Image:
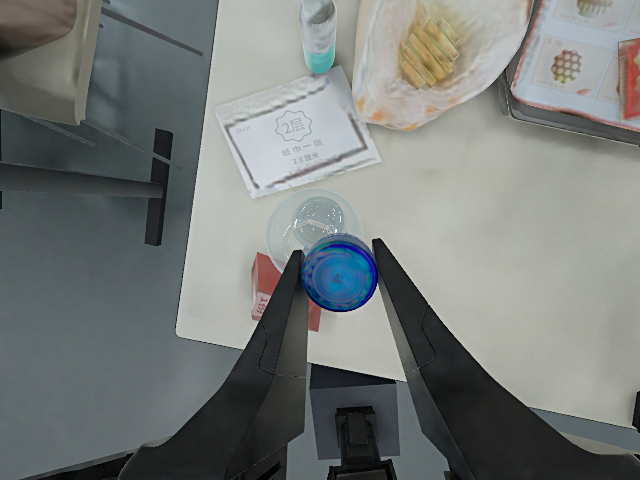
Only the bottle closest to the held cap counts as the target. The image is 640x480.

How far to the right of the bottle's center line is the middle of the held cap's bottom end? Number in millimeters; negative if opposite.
14.8
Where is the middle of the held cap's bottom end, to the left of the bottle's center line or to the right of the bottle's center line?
Right
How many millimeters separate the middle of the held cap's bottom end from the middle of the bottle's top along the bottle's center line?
Hard to tell from nearly end-on: about 0 to 10 mm. A side view would help.
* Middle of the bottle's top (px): [309, 248]
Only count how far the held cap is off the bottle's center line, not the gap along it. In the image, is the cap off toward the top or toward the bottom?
Bottom
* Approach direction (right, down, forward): [0.03, -0.16, 0.99]
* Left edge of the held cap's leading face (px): [306, 264]
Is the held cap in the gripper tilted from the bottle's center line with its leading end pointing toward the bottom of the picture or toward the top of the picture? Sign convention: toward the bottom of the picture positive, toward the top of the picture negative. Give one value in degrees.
-4.8
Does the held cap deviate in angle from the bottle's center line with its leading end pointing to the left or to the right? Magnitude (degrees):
Right, 5.3°
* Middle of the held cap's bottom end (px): [339, 265]
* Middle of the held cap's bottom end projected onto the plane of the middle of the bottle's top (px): [339, 262]
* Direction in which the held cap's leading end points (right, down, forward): [0.12, -0.25, 0.96]
